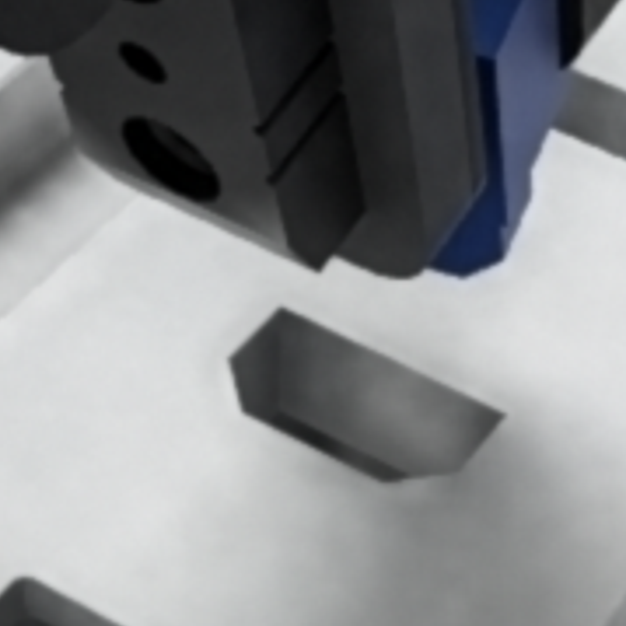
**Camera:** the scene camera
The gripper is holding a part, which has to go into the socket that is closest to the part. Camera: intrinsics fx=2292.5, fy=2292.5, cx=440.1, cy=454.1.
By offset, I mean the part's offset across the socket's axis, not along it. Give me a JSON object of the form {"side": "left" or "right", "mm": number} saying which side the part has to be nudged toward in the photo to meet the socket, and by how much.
{"side": "left", "mm": 2.3}

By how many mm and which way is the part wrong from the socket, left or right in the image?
2.3 mm right

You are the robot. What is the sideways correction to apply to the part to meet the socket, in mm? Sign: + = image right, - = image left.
-2.3 mm

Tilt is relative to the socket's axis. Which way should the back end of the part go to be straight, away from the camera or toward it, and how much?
Away from the camera, 11 degrees.

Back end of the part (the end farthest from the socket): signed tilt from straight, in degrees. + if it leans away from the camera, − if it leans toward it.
-11°

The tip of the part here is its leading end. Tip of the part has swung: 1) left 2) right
2

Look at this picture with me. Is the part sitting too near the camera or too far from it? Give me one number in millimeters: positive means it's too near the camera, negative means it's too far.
-7.8 mm
